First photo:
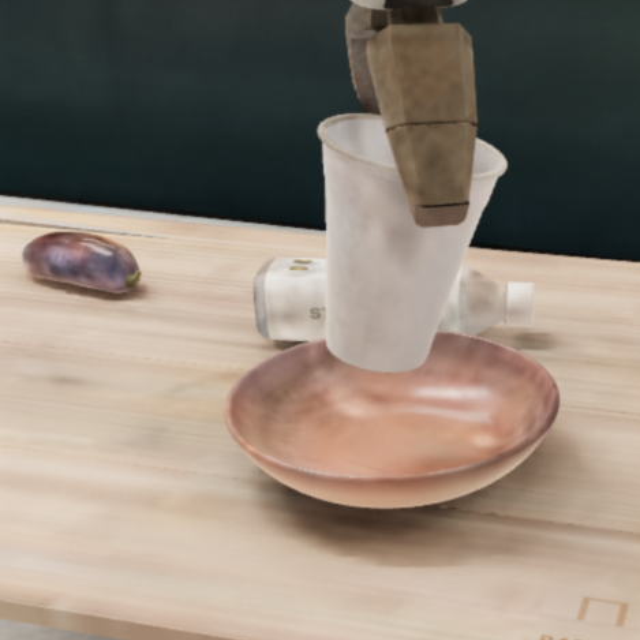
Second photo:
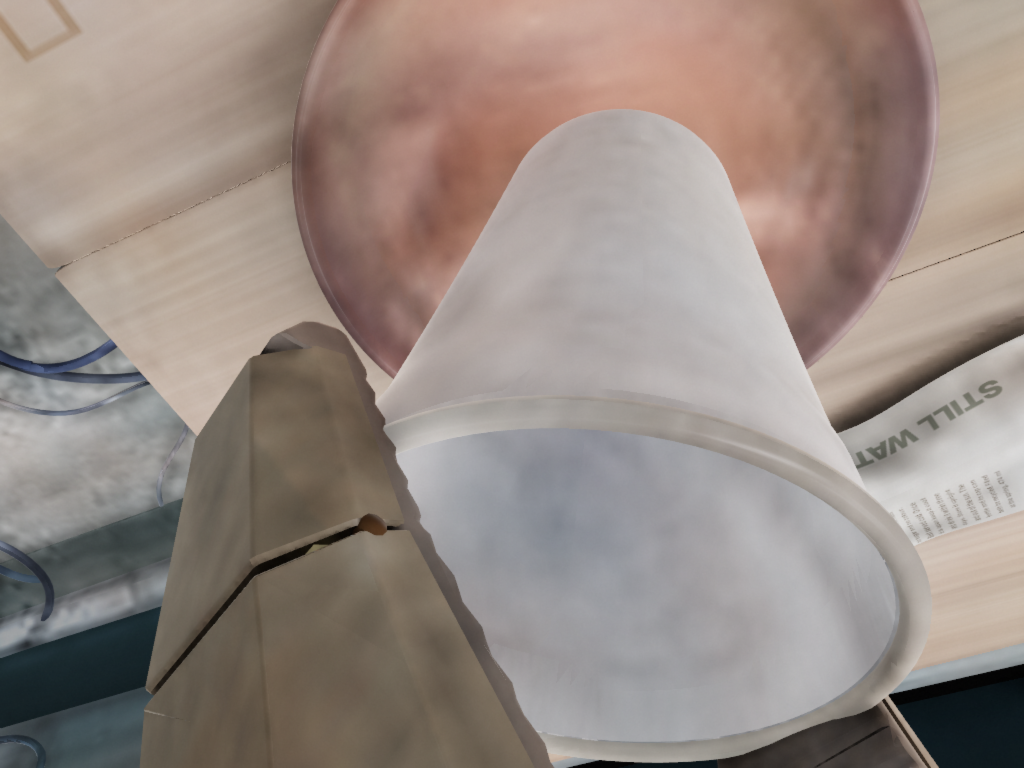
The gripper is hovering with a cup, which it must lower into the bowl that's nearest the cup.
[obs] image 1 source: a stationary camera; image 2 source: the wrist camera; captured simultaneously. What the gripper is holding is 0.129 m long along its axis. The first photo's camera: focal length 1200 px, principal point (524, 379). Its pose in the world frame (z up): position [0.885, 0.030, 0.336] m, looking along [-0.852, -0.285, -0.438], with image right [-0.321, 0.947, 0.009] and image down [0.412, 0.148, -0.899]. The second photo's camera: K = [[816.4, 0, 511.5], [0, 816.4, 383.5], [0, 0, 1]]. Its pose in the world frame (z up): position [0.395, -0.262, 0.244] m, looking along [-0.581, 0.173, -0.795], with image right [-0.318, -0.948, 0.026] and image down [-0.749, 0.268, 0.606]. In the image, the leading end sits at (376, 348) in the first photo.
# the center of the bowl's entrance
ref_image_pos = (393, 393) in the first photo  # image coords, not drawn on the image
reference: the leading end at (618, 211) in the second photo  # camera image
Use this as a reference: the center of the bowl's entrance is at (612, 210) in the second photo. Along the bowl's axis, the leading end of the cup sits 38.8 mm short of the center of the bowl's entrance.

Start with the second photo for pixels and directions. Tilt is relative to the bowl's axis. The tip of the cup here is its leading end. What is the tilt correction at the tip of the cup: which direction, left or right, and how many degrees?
Left, 11°

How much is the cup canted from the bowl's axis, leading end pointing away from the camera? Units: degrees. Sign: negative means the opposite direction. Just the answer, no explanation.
-4

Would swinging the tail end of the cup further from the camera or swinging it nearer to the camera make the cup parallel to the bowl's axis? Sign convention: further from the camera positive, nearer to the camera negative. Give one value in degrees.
-4

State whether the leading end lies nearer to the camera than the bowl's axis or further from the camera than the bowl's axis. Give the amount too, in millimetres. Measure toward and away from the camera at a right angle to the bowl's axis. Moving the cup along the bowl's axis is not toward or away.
Nearer, 18.7 mm
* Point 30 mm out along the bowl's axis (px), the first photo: (391, 350)
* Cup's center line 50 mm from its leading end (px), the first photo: (390, 272)
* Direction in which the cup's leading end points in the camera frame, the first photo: [-0.21, 0.88, 0.43]
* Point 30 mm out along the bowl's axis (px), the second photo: (625, 254)
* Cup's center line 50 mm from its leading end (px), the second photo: (609, 327)
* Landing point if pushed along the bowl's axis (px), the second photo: (602, 157)
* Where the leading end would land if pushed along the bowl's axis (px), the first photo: (379, 406)
